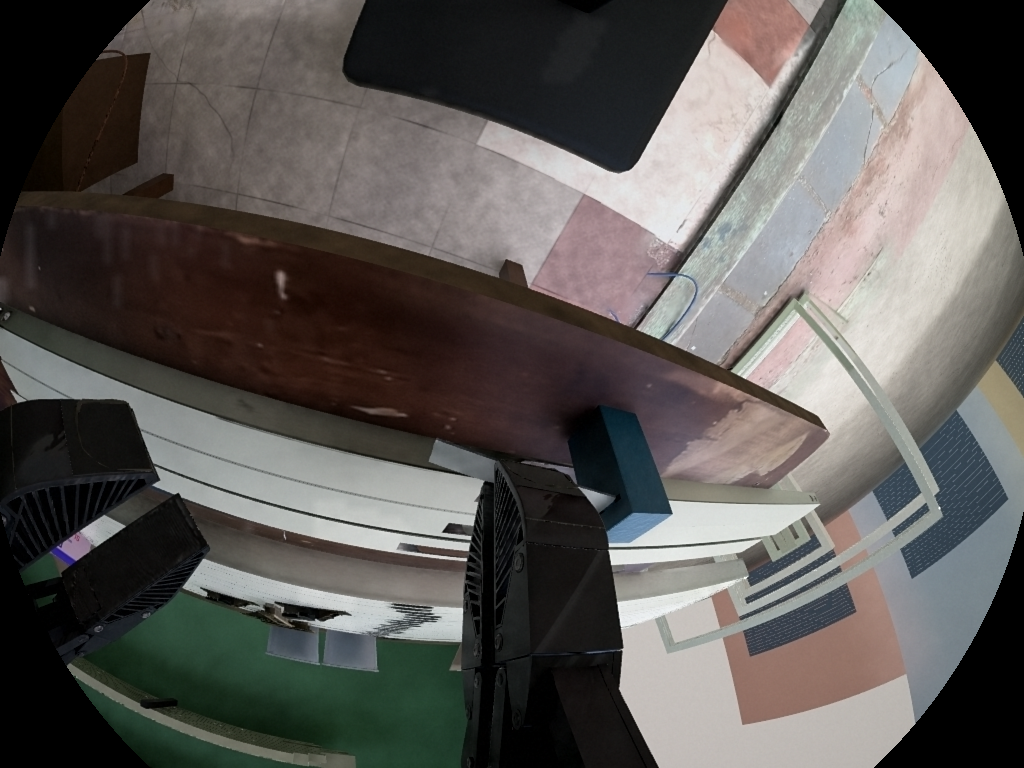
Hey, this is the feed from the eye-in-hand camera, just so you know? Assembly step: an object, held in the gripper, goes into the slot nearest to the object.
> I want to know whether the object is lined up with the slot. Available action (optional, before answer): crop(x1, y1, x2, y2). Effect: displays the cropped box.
crop(560, 460, 660, 560)
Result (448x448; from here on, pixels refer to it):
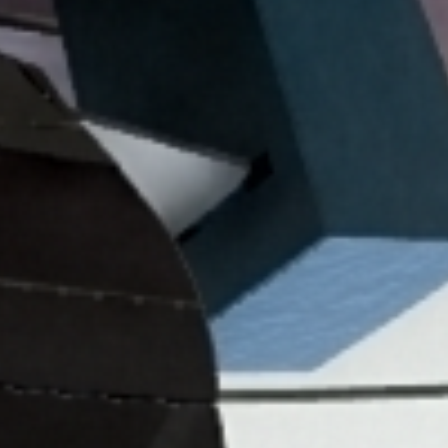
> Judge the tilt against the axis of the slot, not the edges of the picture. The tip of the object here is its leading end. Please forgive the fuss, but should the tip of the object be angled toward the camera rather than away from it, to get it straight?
No
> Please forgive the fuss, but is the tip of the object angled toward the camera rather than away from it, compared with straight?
Yes
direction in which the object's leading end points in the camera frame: [0.92, 0.35, 0.16]
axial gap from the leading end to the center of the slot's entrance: 2.4 mm
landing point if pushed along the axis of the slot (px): (231, 205)
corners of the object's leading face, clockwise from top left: (172, 234), (253, 161), (254, 171), (173, 243)
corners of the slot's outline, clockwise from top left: (173, 224), (266, 149), (273, 172), (178, 247)
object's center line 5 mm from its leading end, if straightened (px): (170, 200)
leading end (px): (212, 203)
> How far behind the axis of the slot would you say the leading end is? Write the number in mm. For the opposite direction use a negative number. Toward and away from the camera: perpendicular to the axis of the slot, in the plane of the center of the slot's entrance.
-1.7
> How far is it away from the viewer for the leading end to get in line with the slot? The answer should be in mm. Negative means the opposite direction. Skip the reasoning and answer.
1.7
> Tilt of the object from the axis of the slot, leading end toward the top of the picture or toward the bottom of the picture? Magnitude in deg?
down, 10°
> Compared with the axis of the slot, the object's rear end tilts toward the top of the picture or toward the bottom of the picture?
up
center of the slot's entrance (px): (221, 200)
